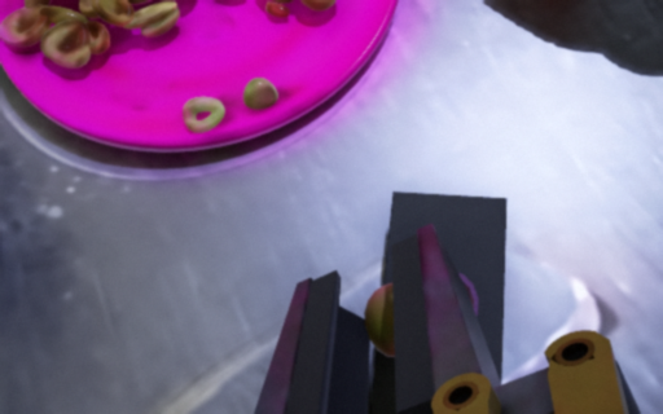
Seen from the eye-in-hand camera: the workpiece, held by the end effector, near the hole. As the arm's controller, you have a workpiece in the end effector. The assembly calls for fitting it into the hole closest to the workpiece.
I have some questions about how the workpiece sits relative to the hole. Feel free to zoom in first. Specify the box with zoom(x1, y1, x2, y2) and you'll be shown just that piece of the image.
zoom(230, 154, 490, 414)
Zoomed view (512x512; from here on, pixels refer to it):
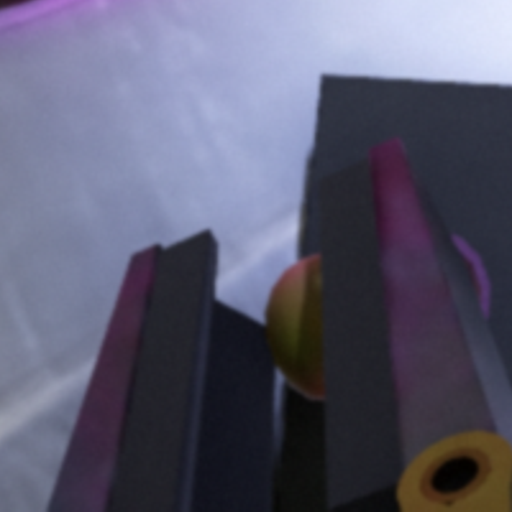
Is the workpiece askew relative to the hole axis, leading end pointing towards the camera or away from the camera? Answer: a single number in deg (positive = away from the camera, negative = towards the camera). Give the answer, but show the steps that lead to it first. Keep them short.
Leading end at (330, 328)
10 mm back along its center line: (320, 310)
If it were straight, that would be at (326, 307)
The difference has a component of 2.6 px towards the camera
At about 7.3 px/mm, that's 2.6 / 7.3 = 0.4 mm
Its upper end leans asin(0.4 / 10) = 2° that way, so its leading end points away from the camera
Final answer: 2
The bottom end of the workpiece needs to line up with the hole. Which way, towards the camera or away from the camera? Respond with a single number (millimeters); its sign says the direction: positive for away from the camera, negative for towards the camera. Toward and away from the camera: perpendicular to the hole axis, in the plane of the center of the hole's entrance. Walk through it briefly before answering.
Leading end at (330, 328), hole at (421, 306)
Gap along the axis ≈ 18.9 mm
Pushed straight in, it lands at (336, 363)
Its miss has a component of 54.5 px towards the camera
Scale that way ≈ 6.42 px/mm
Offset = 54.5 / 6.42 = 8.5 mm
Final answer: 8.5
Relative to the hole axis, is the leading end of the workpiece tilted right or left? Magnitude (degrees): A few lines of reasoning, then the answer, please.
Leading end at (330, 328)
10 mm back along its center line: (320, 310)
If it were straight, that would be at (326, 307)
The difference has a component of 6.3 px left
At about 7.6 px/mm, that's 6.3 / 7.6 = 0.8 mm
Its upper end leans asin(0.8 / 10) = 5° that way, so its leading end points right
Final answer: 5 degrees right
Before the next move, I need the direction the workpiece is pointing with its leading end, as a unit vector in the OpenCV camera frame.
[0.21, 0.39, 0.90]
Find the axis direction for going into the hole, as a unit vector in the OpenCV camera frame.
[0.13, 0.42, 0.90]
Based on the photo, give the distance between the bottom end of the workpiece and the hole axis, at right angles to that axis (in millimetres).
15.7
